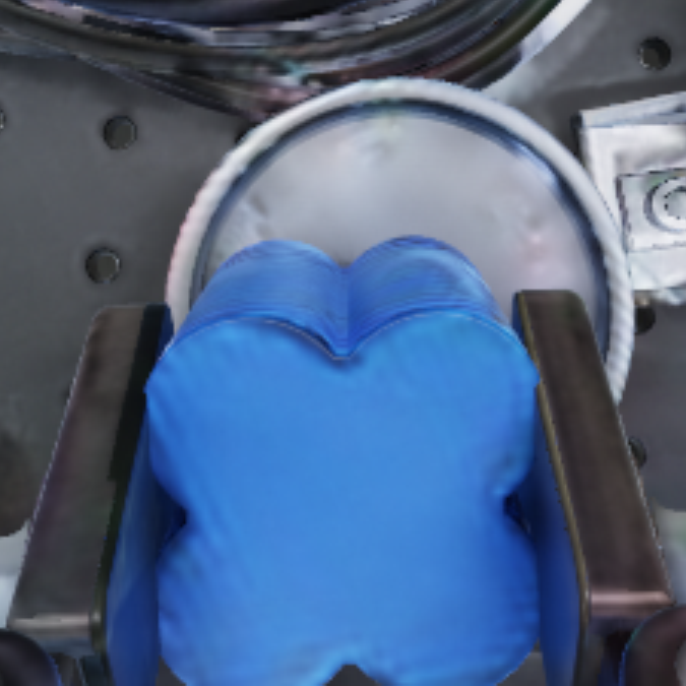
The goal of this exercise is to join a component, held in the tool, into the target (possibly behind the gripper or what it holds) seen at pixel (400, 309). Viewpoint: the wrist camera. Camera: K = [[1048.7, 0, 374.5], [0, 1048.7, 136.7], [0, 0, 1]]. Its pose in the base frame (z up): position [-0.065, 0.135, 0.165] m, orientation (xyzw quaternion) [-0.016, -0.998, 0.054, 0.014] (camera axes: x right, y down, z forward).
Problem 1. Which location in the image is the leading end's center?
(347, 378)

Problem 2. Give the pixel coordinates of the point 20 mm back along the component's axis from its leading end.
(347, 433)

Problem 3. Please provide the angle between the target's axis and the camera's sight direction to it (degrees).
4

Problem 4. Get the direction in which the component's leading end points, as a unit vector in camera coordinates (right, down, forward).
[-0.02, -0.07, 1.00]

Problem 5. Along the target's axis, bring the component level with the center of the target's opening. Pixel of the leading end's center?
(347, 371)

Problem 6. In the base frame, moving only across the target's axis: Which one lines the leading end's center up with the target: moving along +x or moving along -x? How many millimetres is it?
8 mm -x

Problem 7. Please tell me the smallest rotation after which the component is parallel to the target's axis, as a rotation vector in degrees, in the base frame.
[10, -1, 0]

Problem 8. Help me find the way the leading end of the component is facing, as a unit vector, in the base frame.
[-0.01, -0.18, -0.98]

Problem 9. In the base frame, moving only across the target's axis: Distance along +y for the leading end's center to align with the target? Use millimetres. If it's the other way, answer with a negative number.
-8

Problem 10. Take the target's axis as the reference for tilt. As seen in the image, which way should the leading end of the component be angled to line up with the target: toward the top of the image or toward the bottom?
bottom

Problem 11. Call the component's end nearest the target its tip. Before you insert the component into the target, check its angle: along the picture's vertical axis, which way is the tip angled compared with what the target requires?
Up

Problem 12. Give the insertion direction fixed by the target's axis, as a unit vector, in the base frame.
[0.00, 0.00, -1.00]

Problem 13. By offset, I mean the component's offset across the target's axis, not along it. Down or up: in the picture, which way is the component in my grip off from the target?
down

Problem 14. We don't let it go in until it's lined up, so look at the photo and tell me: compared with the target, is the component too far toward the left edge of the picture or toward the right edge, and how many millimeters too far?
Toward the left edge, 7 mm

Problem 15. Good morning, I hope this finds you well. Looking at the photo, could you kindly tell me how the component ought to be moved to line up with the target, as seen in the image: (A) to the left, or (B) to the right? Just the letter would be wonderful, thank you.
B
